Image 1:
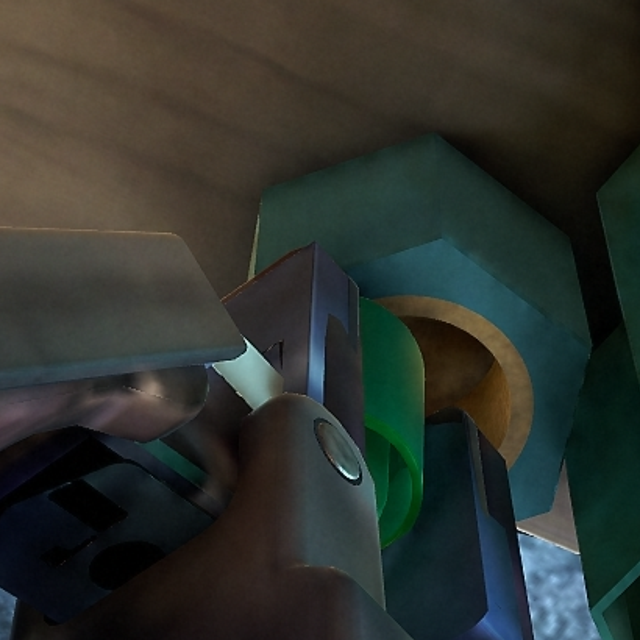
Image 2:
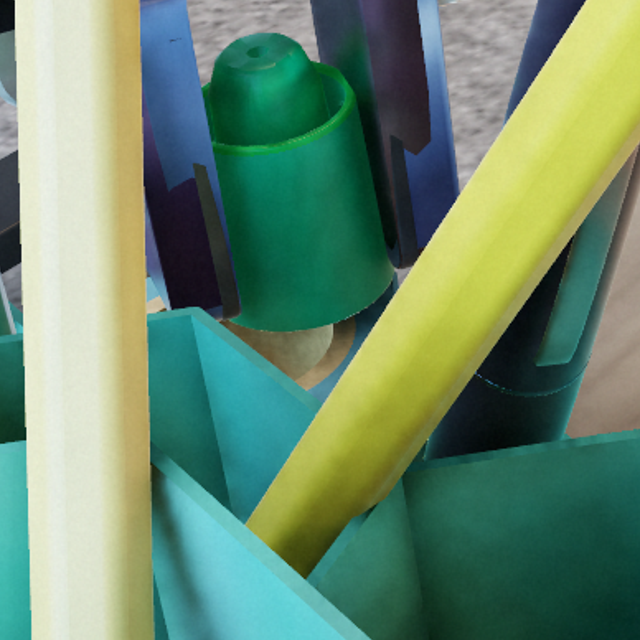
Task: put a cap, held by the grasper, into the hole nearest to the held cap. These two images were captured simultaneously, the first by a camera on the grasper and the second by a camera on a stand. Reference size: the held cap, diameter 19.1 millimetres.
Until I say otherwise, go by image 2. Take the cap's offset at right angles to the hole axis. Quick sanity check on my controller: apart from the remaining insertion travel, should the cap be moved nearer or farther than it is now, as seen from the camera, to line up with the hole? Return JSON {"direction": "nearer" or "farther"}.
{"direction": "nearer"}

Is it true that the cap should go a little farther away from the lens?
No

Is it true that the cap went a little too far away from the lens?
Yes

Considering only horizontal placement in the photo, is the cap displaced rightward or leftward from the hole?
It's displaced rightward.

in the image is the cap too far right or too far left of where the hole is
too far right
